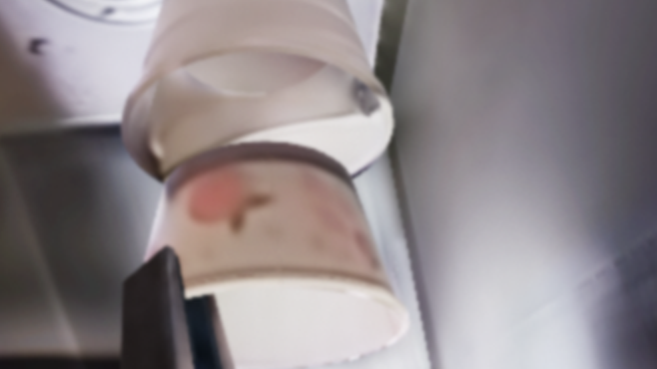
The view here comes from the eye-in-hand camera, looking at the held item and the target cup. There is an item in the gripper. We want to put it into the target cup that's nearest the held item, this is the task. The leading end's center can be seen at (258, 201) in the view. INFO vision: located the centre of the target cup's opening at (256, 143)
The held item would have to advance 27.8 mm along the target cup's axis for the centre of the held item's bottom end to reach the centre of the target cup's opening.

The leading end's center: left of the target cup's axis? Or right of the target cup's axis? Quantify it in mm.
0 mm

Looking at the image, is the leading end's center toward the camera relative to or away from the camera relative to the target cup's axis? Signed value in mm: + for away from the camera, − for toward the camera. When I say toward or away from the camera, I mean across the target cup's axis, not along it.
8

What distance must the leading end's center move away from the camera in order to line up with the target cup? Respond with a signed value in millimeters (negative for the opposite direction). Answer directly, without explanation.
-8

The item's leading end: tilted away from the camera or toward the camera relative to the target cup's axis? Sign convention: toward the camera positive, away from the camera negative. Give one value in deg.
-5

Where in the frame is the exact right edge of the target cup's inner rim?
(383, 140)

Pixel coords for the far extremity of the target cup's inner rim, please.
(257, 201)

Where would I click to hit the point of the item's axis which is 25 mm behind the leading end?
(260, 248)

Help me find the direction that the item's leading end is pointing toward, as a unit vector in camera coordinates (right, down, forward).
[-0.02, -0.85, 0.53]

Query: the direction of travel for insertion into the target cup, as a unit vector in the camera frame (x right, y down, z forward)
[0.00, -0.89, 0.45]

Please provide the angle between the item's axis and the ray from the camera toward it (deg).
58

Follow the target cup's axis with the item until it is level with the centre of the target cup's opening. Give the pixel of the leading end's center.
(256, 152)

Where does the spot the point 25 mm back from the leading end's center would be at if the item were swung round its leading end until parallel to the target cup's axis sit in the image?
(259, 250)
